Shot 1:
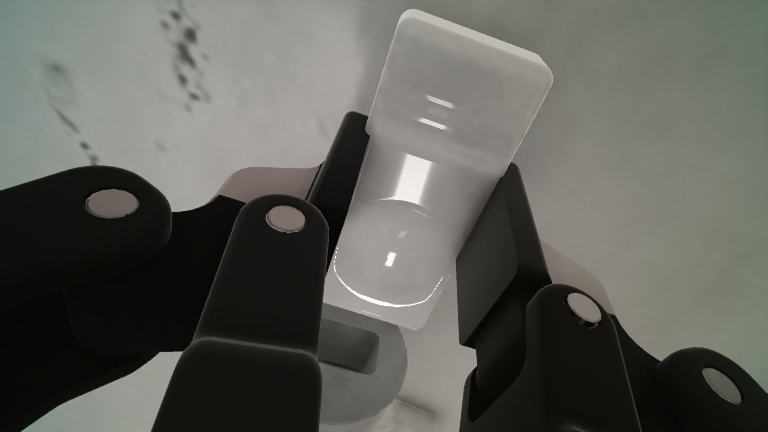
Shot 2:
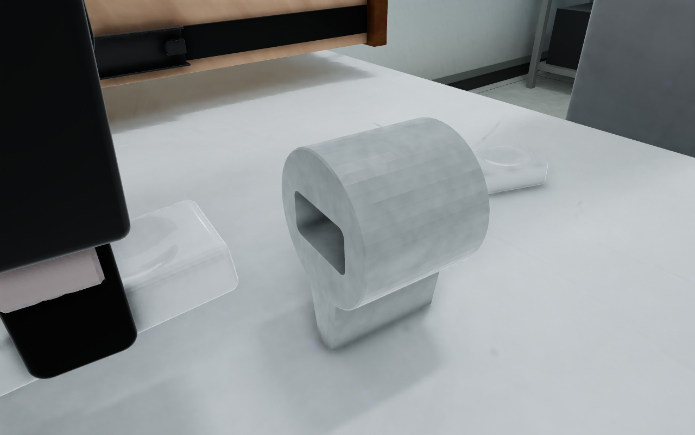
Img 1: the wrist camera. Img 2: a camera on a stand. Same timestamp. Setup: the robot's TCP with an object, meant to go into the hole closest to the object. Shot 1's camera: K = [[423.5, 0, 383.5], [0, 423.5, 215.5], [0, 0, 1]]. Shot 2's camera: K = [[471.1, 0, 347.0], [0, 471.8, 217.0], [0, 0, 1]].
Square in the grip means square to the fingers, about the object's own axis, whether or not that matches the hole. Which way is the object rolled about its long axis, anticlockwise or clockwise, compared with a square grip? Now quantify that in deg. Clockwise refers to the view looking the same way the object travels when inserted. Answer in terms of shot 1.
1.3° clockwise
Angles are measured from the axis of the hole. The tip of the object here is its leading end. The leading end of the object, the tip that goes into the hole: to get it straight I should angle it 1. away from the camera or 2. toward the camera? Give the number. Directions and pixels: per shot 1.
1
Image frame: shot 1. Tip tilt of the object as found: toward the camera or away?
As found, the tip is tilted 4.3° toward the camera.
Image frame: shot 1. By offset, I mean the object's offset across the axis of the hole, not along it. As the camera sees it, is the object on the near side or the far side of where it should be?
the near side
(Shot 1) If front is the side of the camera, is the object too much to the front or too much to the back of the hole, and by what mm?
Too much to the front, 4.7 mm.
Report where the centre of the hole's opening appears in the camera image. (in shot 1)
(332, 342)
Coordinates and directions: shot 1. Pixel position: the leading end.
(369, 300)
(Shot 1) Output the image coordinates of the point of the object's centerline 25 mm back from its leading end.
(399, 228)
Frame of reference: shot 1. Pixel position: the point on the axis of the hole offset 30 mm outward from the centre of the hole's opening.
(358, 280)
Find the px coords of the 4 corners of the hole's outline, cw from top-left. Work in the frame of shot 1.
(292, 309), (380, 334), (375, 377), (278, 351)
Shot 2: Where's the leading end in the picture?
(217, 239)
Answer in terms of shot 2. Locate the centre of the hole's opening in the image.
(318, 231)
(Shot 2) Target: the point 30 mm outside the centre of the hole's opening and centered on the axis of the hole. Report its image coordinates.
(224, 263)
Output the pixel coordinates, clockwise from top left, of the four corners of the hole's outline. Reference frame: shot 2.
(293, 187), (344, 231), (345, 278), (297, 230)
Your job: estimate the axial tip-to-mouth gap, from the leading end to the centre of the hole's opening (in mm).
29.8
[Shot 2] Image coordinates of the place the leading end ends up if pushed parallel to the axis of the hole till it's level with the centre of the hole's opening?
(311, 209)
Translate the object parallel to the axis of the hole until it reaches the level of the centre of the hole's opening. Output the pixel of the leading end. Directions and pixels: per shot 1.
(341, 360)
